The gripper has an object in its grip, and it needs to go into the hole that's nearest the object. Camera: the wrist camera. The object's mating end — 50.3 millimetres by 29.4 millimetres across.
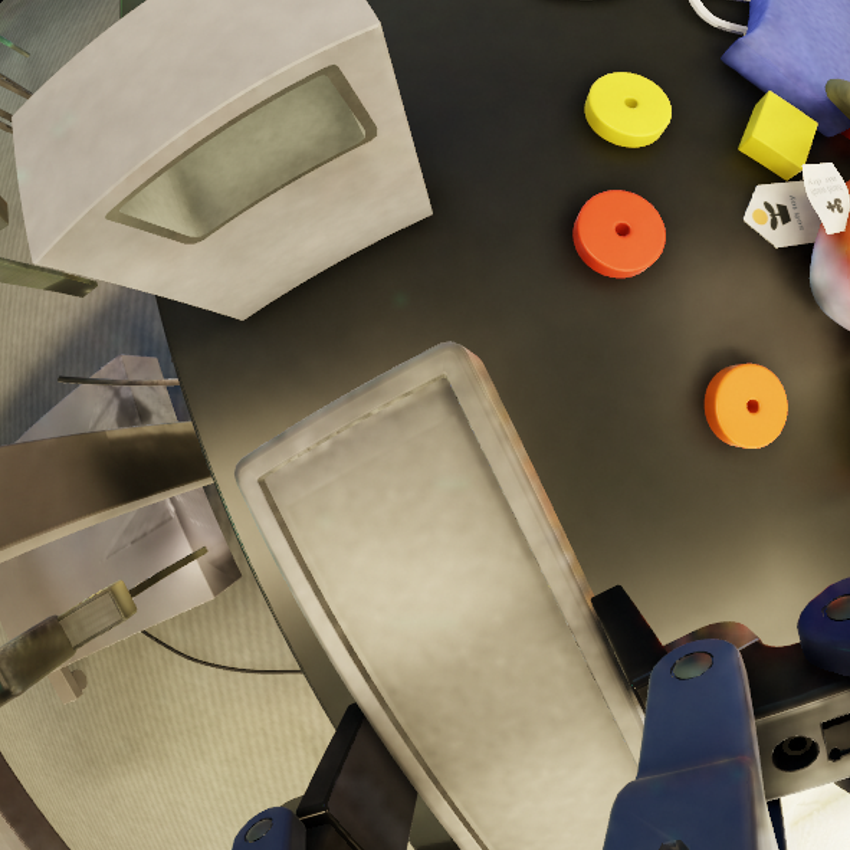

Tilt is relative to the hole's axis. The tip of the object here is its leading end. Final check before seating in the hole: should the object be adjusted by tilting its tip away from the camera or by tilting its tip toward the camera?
It should be adjusted by tilting its tip 2.1° toward the camera.
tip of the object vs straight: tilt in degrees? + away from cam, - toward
+2.1°
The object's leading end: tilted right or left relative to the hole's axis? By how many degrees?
Right, 0.3 deg
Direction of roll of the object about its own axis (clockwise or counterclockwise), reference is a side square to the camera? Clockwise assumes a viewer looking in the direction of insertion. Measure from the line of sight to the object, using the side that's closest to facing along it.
Counterclockwise
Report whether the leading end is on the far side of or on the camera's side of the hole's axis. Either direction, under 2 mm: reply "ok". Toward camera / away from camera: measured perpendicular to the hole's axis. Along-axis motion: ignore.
Camera's side
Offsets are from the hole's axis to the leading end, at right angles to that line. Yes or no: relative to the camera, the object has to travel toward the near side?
No
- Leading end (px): [358, 400]
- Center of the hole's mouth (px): [248, 164]
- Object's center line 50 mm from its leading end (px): [472, 619]
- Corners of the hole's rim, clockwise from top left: [118, 210], [335, 68], [367, 138], [191, 244]
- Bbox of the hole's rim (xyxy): [118, 68, 367, 244]
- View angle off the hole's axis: 54.4 deg
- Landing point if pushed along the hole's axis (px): [245, 150]
